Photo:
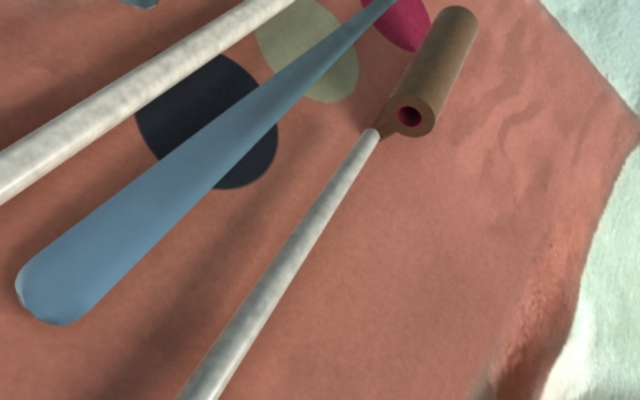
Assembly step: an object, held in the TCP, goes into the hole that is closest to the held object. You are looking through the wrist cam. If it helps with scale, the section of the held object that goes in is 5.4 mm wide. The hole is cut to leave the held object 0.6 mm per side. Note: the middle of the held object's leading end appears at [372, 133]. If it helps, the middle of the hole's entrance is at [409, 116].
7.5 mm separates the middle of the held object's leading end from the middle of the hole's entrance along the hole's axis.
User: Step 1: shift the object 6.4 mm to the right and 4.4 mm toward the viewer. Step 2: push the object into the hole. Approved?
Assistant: No. Tilt the object's rear end 3 degrees to the right, pivoting on its leading end. Then make that move, and slide it straight in.
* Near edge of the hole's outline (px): [414, 108]
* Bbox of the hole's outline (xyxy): [397, 106, 421, 126]
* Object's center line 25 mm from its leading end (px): [331, 195]
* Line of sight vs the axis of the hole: 41 degrees
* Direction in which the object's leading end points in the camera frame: [0.45, -0.66, 0.60]
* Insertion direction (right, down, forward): [0.40, -0.68, 0.61]
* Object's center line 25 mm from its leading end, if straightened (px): [336, 198]
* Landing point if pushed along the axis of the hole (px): [382, 116]
